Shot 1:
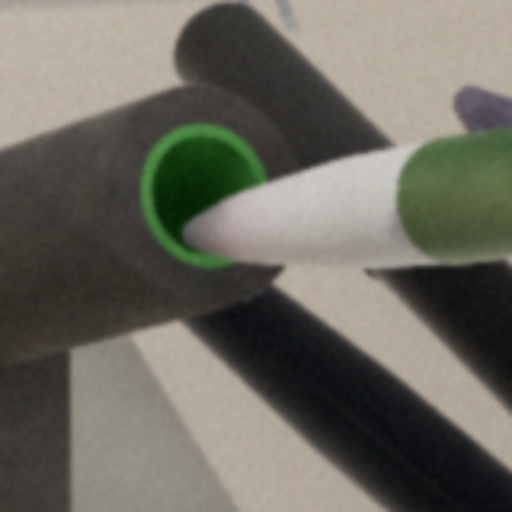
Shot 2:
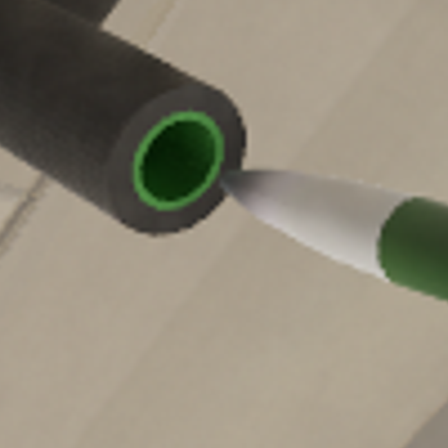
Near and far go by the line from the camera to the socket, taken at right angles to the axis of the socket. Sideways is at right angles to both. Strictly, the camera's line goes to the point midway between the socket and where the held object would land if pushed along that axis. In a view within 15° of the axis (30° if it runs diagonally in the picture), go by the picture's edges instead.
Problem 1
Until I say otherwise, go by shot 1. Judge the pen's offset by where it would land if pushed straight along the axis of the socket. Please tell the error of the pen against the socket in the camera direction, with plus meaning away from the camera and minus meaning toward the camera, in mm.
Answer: -4 mm

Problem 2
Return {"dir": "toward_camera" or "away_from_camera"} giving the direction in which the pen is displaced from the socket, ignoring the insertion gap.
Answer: {"dir": "toward_camera"}

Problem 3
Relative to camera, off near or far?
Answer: Near

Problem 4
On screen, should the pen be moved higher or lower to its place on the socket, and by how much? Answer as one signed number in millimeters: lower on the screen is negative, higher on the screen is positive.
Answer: +2 mm

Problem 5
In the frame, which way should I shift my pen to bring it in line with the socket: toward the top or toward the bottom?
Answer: top

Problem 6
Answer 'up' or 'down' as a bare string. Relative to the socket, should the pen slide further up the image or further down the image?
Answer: up

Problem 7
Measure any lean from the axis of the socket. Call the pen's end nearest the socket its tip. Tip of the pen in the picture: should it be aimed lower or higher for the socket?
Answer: lower

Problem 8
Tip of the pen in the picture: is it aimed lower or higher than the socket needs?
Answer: higher

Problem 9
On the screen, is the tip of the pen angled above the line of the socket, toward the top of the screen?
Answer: Yes

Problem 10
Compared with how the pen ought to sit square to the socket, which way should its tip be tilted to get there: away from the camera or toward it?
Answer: Away from the camera

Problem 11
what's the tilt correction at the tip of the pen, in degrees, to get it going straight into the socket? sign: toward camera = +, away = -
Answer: -5°

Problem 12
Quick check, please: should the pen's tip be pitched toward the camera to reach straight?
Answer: No
